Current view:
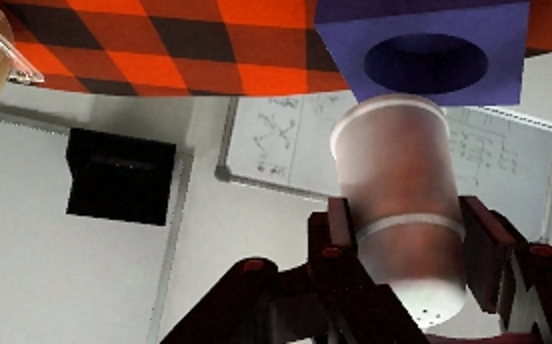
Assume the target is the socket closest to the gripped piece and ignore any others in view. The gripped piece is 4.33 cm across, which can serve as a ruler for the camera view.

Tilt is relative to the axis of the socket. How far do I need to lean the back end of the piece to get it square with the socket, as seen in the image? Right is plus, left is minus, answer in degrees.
-12°
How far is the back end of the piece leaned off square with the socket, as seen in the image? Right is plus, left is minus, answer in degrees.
12°
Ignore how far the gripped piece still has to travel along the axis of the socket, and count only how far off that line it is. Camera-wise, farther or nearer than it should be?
Farther
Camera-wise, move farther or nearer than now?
Nearer
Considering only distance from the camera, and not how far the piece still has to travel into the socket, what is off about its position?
It is too far from the camera
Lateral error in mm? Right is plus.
-10.2 mm
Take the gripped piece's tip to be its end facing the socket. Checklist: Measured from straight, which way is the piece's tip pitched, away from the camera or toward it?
The tip is pitched 21° away from the camera.
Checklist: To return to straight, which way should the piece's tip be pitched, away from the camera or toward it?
The tip should be pitched 21° toward the camera.
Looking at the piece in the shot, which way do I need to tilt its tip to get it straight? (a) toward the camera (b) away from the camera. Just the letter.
a
